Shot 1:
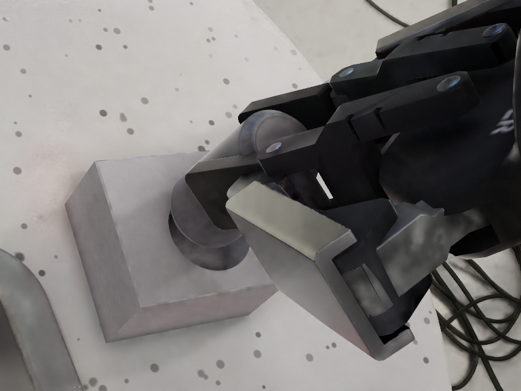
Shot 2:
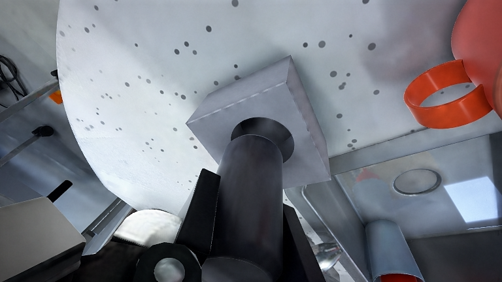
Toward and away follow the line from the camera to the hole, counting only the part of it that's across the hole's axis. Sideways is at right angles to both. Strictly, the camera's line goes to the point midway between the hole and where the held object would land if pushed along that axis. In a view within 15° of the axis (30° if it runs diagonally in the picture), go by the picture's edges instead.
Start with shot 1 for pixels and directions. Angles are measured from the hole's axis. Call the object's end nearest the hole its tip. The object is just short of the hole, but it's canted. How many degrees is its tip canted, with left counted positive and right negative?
+5°
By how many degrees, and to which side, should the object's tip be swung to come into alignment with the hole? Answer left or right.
5 degrees, right
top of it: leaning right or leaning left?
right
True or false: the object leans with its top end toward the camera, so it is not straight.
True
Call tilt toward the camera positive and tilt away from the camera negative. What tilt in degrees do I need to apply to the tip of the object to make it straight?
+2°
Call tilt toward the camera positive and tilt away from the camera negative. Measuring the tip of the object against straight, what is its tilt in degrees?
-2°
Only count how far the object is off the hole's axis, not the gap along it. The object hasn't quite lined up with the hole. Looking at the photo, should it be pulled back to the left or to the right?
It should be pulled back to the right.
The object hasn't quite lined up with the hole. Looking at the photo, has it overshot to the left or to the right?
It has overshot to the left.
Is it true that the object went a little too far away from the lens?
Yes
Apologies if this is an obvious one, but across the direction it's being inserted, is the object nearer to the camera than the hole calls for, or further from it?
further
